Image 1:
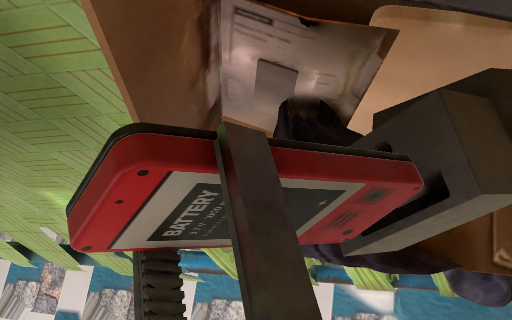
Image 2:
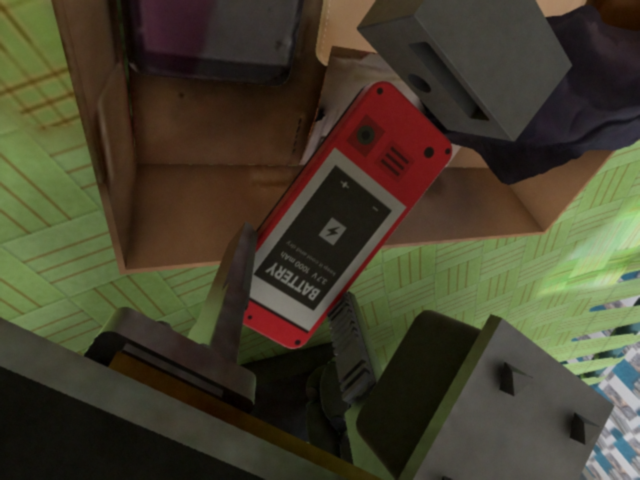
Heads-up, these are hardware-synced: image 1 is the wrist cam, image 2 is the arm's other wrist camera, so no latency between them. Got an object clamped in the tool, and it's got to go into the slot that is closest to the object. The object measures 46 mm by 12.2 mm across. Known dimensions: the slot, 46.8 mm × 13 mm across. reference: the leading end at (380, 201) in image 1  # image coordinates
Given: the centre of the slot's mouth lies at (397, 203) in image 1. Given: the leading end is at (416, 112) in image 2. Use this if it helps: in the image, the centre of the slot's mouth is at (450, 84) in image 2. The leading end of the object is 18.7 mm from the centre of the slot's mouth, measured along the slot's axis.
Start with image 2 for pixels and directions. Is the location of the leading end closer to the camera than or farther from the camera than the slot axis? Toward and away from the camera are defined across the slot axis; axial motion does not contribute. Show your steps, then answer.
Image 2: leading end at (416, 112), slot at (450, 84)
Image 1: leading end at (380, 201), slot at (397, 203)
Let g be the gap along the axis, d the offset away from image 2's camera, and s the offset to the right in image 2
s ≈ -4.4 mm
In image 2 it looks 15.6 mm out along the axis: 0.92 g + 0.38 d + 0.01 s = 15.6
In image 1 it looks -0.8 mm across the axis (down is positive): -0.61 d + 0.79 s = -0.8
Solving: g = 18.8 mm, d = -4.4 mm
Answer: closer

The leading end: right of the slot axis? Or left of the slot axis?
left

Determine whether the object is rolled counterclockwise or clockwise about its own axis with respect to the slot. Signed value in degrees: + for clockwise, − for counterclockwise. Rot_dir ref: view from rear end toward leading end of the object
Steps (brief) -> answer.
Across its leading end, its midline runs from (381, 78) to (447, 144)
Matched to the slot, that would run from (384, 78) to (443, 143)
So it's rolled about 8° counterclockwise
Answer: -8

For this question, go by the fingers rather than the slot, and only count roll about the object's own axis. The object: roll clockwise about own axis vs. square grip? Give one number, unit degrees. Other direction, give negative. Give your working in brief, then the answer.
Across its leading end, its midline runs from (381, 78) to (447, 144)
Square in the fingers, that would run from (380, 78) to (449, 144)
So it's rolled about 3° clockwise
Answer: 3

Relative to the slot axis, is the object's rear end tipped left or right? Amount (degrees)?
1° left

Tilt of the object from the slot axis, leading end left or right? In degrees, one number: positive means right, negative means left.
1

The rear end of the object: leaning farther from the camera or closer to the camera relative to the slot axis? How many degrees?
1° farther
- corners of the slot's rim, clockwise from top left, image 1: (353, 209), (438, 165), (451, 196), (362, 237)
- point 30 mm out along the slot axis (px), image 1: (347, 204)
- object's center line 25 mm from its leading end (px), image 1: (334, 200)
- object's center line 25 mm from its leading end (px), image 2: (377, 162)
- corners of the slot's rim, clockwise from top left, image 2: (407, 44), (426, 41), (490, 121), (469, 118)
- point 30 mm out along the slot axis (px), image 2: (406, 144)
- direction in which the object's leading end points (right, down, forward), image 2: [0.60, -0.79, -0.10]
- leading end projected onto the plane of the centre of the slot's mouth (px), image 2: (444, 74)
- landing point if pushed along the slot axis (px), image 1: (410, 201)

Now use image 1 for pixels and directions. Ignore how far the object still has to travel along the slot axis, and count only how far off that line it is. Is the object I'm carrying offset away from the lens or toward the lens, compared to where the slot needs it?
It's offset toward the lens.

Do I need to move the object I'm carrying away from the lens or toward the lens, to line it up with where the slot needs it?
I need to move it away from the lens.
